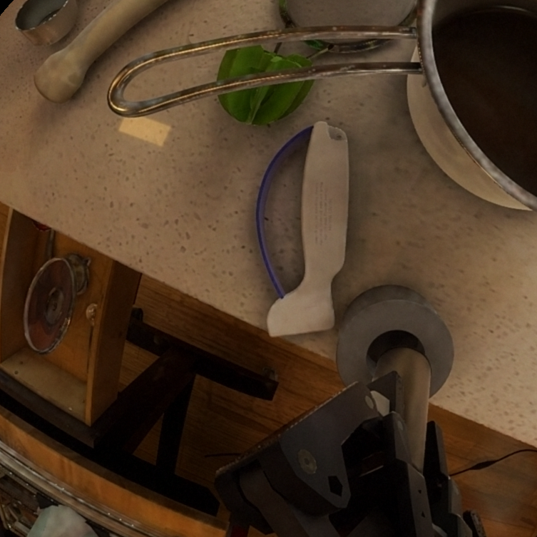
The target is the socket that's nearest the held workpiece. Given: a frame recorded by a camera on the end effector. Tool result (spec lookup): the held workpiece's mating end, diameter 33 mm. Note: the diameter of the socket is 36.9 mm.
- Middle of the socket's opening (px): (395, 358)
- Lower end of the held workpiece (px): (403, 368)
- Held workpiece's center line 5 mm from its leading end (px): (402, 373)
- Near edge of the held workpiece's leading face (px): (396, 345)
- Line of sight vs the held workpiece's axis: 36°
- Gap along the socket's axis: 11 mm
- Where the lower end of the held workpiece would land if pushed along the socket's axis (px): (401, 361)
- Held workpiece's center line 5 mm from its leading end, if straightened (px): (404, 372)
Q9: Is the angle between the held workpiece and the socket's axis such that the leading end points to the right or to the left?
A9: Right
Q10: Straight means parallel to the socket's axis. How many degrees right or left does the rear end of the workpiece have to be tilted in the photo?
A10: 15° right.
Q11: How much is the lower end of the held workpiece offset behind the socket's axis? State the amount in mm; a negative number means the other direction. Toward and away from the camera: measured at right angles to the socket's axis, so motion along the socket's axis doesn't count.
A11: 3
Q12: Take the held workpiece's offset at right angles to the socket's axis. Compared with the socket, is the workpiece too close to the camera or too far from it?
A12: Too far
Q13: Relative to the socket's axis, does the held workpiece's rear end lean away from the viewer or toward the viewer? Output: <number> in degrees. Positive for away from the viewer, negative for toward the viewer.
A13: 9
